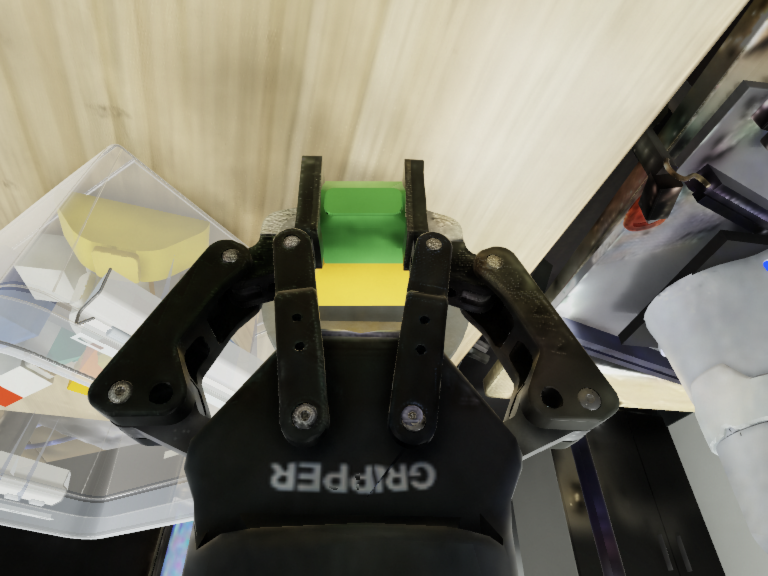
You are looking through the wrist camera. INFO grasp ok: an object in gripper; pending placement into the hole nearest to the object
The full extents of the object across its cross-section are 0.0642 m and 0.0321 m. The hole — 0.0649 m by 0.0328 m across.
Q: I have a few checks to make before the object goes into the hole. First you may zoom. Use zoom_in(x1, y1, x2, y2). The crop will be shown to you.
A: zoom_in(230, 150, 440, 360)
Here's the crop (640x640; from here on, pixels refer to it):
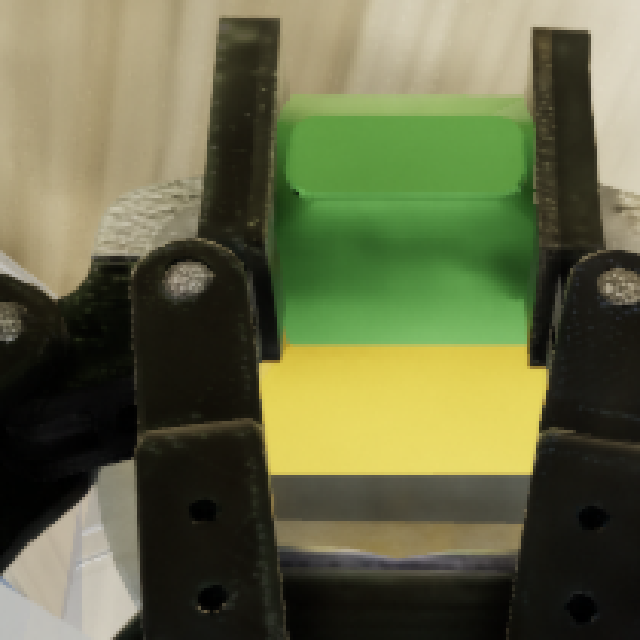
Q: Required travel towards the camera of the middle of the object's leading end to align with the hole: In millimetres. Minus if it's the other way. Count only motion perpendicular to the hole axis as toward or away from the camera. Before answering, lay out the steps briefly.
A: Leading end at (414, 384), hole at (417, 432)
Gap along the axis ≈ 14.8 mm
Pushed straight in, it lands at (415, 417)
Its miss has a component of 15.4 px further from the camera
Scale that way ≈ 5.32 px/mm
Offset = 15.4 / 5.32 = 2.9 mm
=> 2.9
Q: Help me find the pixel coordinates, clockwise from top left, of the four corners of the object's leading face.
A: (225, 298), (603, 297), (612, 474), (215, 475)
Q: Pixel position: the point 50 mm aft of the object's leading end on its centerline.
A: (408, 235)
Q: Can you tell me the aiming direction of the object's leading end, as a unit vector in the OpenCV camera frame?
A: [-0.02, 0.37, 0.93]
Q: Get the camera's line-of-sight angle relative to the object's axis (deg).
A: 23°
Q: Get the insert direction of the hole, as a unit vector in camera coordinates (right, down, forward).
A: [-0.03, 0.37, 0.93]
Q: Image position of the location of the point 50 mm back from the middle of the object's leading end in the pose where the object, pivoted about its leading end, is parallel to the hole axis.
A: (413, 237)
